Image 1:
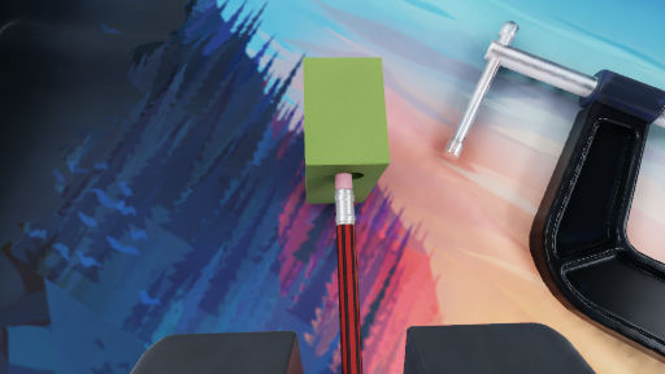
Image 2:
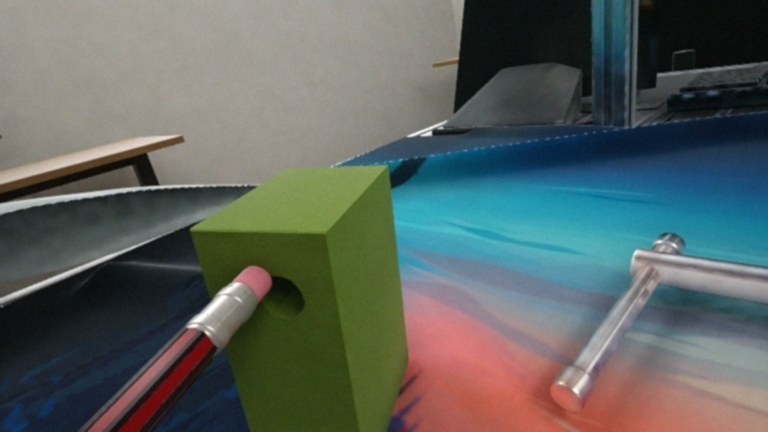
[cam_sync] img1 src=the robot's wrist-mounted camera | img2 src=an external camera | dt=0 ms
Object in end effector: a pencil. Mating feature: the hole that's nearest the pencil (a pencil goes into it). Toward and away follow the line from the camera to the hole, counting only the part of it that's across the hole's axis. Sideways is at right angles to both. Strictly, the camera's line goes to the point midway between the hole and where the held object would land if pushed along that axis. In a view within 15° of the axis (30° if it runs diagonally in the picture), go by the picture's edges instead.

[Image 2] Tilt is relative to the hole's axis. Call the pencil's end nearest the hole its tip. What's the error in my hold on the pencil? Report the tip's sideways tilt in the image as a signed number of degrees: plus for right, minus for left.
-2.2°
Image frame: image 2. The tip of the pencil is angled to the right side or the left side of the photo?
It is angled to the left side.
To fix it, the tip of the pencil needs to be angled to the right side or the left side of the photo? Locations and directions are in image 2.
It needs to be angled to the right side.
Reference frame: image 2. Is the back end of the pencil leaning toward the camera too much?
No
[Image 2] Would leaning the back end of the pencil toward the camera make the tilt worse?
No
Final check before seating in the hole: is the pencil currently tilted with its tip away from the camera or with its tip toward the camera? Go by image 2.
It is tilted with its tip 1.9° toward the camera.
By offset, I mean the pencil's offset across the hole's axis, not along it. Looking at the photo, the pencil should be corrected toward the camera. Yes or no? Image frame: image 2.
No
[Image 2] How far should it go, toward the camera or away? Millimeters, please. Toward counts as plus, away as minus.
-0.9 mm
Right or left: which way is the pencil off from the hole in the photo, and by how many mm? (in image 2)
Left, 6.9 mm
